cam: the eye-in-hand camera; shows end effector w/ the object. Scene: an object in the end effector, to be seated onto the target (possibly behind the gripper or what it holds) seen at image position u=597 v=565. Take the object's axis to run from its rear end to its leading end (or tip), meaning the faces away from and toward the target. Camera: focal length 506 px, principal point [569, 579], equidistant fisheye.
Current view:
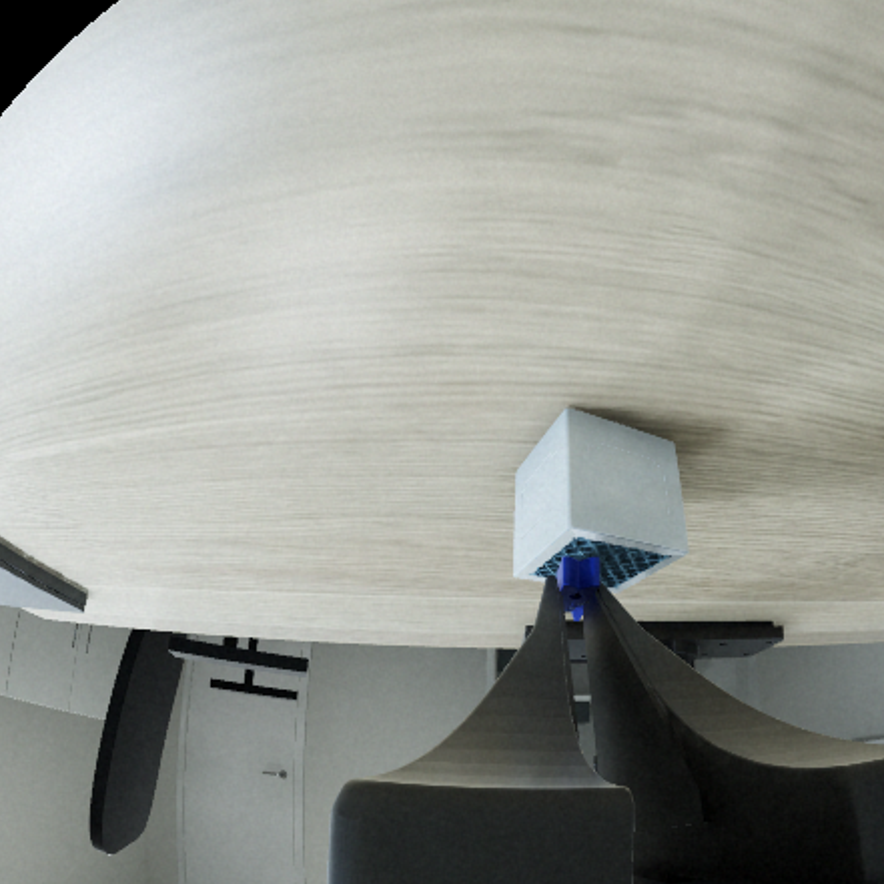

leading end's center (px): [570, 579]
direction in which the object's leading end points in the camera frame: [0.00, -0.96, 0.27]
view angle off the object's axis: 74.2°
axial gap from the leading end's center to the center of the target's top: 4.3 mm
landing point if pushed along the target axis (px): [570, 565]

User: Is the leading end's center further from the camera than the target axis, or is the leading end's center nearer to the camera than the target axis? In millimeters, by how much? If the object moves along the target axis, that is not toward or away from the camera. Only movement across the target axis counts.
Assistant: 0.8 mm nearer

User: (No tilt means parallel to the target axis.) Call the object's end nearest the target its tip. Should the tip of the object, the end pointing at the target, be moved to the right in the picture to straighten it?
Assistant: No

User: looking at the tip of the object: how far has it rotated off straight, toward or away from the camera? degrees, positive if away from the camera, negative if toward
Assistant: -4.3°

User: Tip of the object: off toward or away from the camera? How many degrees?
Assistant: Toward, 4.3°

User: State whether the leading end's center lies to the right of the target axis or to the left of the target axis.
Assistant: left
